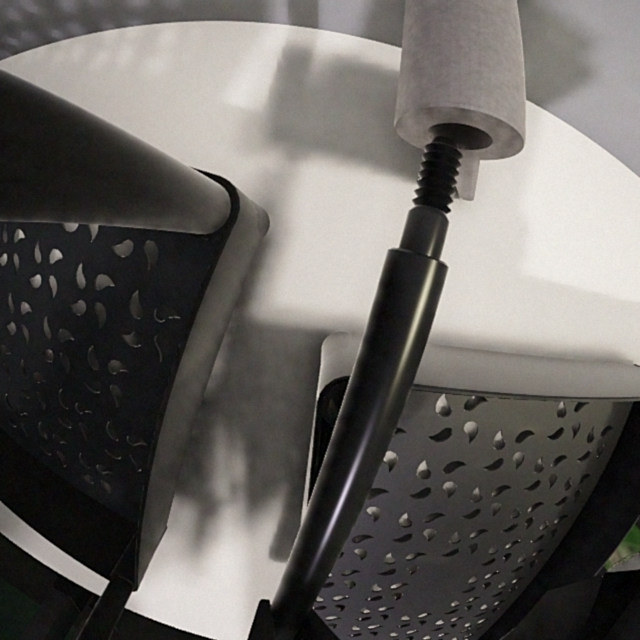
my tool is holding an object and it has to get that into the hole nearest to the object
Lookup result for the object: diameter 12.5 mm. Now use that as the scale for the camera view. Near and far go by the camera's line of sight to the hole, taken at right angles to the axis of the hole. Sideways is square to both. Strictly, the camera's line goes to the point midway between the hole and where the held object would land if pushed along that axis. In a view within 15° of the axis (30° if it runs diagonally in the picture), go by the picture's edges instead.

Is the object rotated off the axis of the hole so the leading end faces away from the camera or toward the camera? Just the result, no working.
away

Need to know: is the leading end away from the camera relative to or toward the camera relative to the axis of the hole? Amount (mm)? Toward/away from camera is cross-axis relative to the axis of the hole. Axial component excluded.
2.5 mm toward

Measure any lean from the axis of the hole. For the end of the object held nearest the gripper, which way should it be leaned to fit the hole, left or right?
right

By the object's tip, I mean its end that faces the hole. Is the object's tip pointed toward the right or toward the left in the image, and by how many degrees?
Toward the right, 5.5°

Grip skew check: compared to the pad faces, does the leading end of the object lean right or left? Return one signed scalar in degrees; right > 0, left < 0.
-0.1

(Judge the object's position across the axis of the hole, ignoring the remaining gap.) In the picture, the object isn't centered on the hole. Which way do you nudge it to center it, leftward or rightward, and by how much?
Rightward, 2.9 mm

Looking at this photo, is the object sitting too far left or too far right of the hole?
It's sitting too far left.
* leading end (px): [445, 142]
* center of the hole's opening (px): [459, 137]
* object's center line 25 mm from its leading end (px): [418, 256]
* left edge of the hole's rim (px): [426, 132]
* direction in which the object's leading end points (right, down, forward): [0.26, -0.95, -0.16]
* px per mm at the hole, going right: 4.6
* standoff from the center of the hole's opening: 2.7 mm
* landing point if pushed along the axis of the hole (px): [446, 130]
